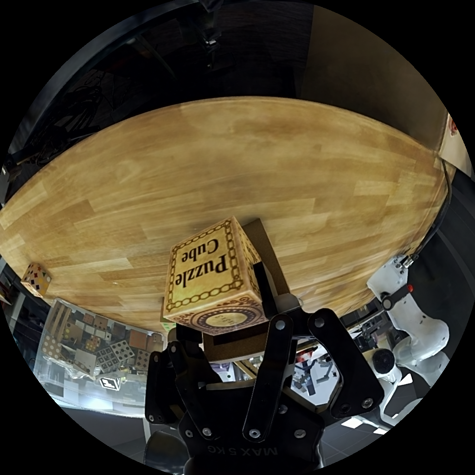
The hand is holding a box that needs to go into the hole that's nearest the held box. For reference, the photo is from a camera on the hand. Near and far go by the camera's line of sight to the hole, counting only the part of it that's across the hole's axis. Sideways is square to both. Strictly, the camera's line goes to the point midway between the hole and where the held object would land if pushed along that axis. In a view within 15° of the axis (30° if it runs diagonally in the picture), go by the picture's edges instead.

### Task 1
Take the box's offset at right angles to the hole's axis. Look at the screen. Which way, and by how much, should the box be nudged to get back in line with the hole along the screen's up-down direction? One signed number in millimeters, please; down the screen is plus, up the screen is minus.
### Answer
+7.8 mm
